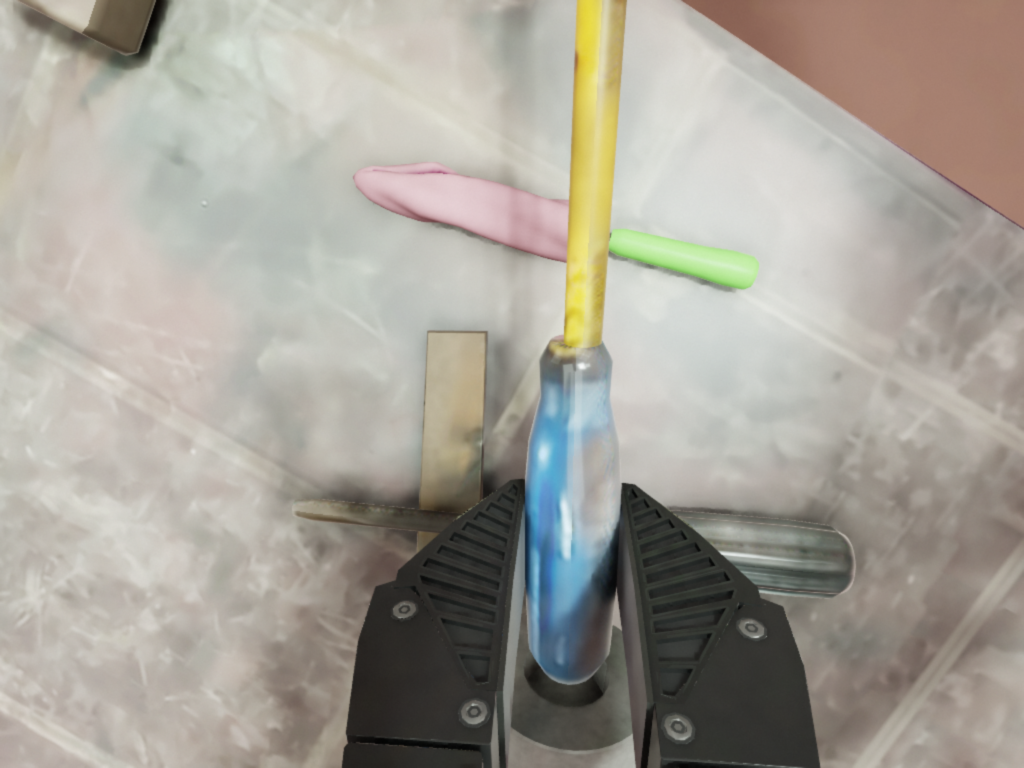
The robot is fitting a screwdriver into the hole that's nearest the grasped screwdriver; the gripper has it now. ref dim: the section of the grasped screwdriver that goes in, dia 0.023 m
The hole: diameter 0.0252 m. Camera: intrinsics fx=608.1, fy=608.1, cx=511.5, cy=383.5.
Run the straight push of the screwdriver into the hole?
No. Tilt the screwdriver's back end 4° to the right, pivoting on its leading end. Move the screwdriver 3.2 mm further from the camera. Then slide it straight in.
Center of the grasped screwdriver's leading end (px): (568, 665)
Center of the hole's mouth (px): (566, 670)
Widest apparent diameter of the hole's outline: 88 px
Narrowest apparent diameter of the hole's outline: 68 px
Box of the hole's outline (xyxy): [523, 637, 609, 707]
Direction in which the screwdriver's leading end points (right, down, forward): [0.01, 0.93, 0.36]
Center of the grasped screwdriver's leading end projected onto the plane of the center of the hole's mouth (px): (566, 678)
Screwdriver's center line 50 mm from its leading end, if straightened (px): (586, 518)
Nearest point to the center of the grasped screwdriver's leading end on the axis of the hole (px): (568, 656)
